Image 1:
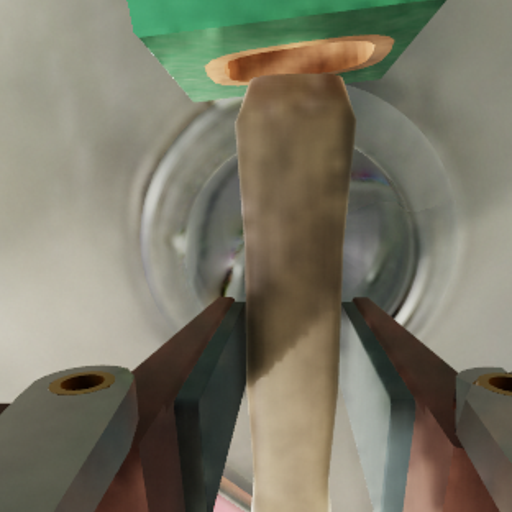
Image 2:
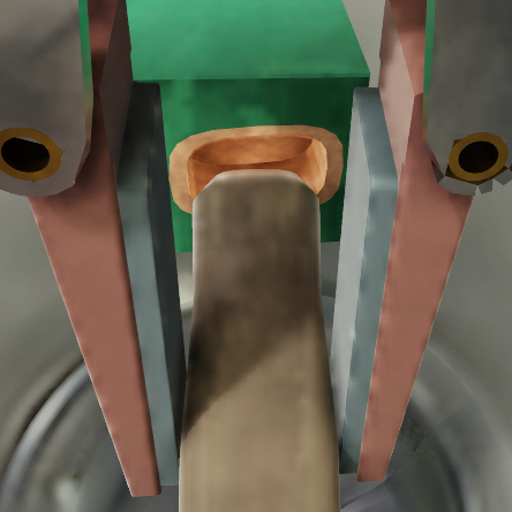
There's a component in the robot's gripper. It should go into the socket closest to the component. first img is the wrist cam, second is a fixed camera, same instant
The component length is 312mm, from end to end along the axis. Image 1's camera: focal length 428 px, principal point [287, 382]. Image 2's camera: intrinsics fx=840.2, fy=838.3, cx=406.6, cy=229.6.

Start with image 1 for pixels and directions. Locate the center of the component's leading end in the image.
[296, 77]
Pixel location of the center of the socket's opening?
[298, 63]
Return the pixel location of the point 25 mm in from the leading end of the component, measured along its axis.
[295, 211]
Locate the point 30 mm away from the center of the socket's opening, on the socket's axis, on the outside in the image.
[311, 228]
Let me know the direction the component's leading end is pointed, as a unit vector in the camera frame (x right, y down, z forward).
[0.01, -0.94, -0.34]
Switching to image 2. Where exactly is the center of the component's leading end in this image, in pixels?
[257, 188]
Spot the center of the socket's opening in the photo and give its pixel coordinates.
[258, 173]
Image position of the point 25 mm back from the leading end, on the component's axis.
[258, 271]
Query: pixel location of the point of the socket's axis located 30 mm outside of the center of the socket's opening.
[279, 279]
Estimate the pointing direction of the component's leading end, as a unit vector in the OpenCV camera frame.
[-0.14, -0.64, 0.75]
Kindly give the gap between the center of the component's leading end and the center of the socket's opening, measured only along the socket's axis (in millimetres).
2 mm
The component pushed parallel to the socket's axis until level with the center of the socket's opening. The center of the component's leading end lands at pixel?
[256, 183]
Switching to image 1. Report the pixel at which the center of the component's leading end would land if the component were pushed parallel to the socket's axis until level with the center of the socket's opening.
[295, 67]
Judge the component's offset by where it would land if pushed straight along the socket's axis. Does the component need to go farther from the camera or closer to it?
Closer to the camera, by 3 mm.
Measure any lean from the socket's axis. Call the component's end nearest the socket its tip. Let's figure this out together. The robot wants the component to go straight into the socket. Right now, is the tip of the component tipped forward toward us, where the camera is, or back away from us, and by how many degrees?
Back away from us, 4 degrees.
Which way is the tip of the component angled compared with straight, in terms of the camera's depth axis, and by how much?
Away from the camera, 4°
